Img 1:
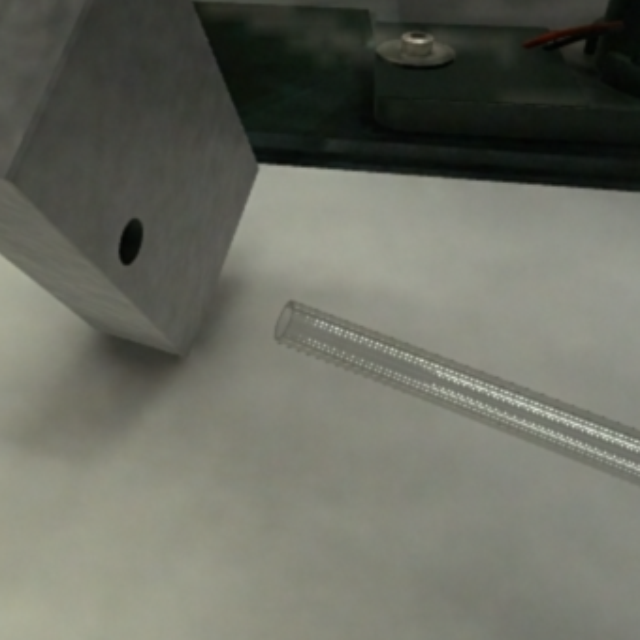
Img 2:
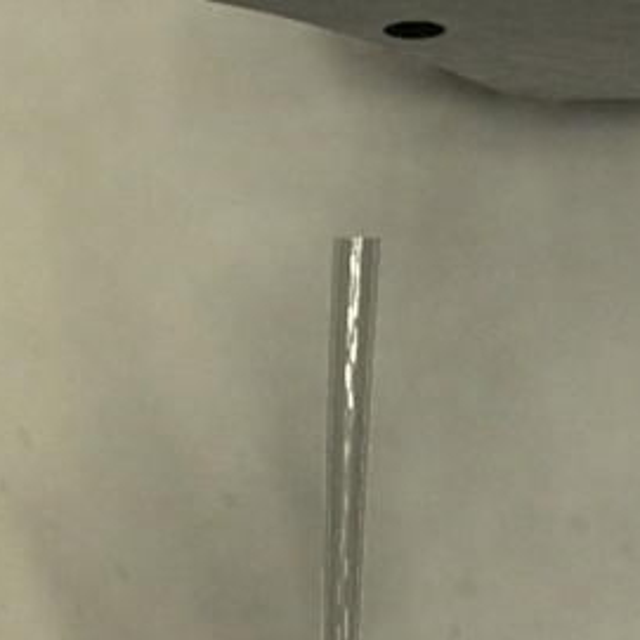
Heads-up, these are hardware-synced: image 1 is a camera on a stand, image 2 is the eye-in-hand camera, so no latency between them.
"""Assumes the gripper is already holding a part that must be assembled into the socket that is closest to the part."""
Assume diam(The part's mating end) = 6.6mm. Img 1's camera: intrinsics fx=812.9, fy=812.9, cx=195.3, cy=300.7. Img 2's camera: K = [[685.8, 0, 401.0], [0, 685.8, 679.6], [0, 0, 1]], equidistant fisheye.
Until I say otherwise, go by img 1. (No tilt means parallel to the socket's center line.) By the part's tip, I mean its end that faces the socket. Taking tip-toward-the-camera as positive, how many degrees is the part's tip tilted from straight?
-2 degrees
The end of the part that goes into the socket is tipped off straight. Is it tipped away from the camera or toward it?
away
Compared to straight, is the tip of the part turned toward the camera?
No
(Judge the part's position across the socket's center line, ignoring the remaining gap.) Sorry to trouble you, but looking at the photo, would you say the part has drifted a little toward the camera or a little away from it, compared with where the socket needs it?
toward
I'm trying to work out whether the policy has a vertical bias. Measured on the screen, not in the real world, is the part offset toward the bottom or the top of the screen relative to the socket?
Bottom
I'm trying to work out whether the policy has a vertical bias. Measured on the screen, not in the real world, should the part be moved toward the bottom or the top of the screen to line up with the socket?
Top
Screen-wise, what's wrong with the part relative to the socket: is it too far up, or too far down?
It's too far down on the screen.
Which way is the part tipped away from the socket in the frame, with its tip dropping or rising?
rising
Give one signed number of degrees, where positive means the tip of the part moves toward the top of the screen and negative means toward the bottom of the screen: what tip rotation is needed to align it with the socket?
-5
